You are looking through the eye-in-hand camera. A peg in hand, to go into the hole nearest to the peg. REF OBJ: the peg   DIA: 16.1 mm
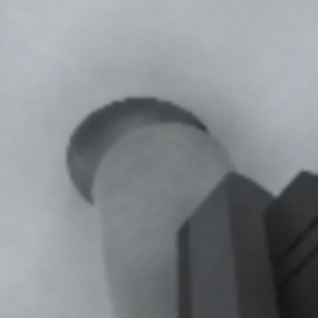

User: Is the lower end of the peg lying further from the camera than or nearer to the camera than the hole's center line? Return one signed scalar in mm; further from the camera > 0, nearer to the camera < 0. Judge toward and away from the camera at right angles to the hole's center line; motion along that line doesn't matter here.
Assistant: -2.2

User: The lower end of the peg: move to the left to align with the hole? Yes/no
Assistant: Yes

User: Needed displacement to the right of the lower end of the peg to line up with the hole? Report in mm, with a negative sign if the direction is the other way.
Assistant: -2.6

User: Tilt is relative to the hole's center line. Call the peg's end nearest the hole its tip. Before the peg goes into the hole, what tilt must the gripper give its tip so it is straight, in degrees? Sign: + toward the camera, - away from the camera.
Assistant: +8°

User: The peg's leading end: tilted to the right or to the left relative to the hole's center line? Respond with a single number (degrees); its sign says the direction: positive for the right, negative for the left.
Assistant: -6

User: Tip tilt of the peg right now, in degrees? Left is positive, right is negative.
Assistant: +6°

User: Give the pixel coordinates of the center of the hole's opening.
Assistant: [141, 162]

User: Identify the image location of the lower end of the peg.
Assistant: [164, 186]

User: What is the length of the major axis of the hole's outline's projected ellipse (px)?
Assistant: 148 px

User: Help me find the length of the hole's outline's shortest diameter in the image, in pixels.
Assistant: 121 px

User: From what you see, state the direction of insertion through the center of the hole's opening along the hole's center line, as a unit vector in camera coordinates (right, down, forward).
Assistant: [-0.01, -0.66, 0.75]

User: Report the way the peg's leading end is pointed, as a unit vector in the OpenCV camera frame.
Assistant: [-0.11, -0.55, 0.83]

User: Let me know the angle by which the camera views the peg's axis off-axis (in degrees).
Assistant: 29°

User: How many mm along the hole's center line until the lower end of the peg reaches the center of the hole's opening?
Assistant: 7.8 mm

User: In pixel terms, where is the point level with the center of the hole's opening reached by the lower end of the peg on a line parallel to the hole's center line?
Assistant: [164, 146]
